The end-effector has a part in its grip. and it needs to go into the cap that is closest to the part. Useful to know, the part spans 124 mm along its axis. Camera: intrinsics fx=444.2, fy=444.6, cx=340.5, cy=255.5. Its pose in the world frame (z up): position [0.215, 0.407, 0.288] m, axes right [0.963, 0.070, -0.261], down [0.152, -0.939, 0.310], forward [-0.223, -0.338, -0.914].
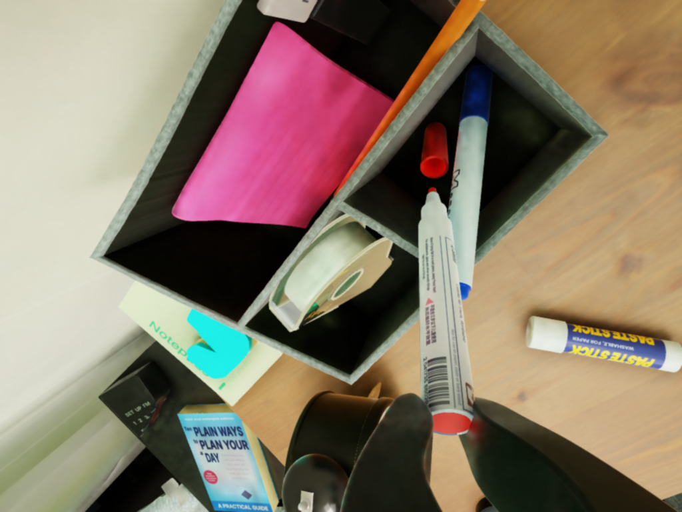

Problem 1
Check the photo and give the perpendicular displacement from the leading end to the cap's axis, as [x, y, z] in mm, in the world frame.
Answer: [0.8, -3.0, -1.8]
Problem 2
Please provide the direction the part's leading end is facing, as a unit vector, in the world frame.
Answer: [-0.16, 0.40, -0.90]
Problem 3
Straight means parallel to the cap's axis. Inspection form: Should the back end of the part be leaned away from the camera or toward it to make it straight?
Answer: The back end should be leaned 5° away from the camera.
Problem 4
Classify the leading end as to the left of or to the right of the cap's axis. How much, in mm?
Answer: Left, 1 mm
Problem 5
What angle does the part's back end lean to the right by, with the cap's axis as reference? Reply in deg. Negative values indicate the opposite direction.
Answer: 4
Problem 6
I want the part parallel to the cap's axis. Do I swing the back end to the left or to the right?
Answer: Left
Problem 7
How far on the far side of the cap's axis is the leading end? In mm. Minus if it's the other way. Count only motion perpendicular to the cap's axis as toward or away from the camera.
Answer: -3
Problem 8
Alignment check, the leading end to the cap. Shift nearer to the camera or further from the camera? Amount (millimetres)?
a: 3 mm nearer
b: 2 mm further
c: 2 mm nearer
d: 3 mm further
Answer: d
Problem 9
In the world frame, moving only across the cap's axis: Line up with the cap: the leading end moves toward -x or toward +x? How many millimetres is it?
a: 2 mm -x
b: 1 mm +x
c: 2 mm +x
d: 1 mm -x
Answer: b
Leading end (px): (432, 189)
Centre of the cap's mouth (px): (434, 167)
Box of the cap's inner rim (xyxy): [422, 158, 445, 176]
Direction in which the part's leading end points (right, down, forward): [0.11, -0.68, 0.72]
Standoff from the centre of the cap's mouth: 23 mm
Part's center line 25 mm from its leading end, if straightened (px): (431, 224)
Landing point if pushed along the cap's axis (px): (433, 162)
